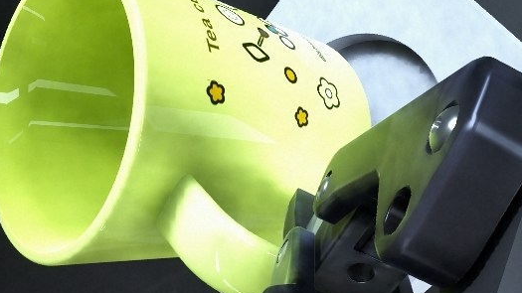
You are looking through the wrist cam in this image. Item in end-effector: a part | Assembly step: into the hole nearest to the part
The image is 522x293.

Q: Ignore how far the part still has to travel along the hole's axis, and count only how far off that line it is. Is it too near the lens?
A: No

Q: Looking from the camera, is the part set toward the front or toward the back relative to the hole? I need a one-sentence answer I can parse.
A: It is set toward the back.

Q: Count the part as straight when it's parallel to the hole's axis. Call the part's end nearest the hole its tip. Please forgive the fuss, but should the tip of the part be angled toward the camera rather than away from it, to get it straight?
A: No

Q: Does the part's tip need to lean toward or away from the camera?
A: It needs to lean away from the camera.

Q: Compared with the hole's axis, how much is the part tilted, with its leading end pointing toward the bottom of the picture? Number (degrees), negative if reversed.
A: -1

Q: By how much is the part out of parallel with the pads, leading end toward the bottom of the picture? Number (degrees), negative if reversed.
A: -1

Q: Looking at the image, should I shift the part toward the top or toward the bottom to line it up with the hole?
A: Shift it toward the top of the image.
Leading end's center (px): [285, 143]
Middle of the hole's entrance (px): [349, 136]
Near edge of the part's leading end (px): [370, 162]
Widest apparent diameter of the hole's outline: 211 px
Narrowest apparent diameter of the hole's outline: 176 px
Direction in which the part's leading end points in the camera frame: [0.64, 0.08, 0.77]
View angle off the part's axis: 43°
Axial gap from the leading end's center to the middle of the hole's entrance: 24 mm
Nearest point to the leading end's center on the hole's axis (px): [315, 129]
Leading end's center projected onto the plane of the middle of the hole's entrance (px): [320, 149]
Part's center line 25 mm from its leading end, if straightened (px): [242, 135]
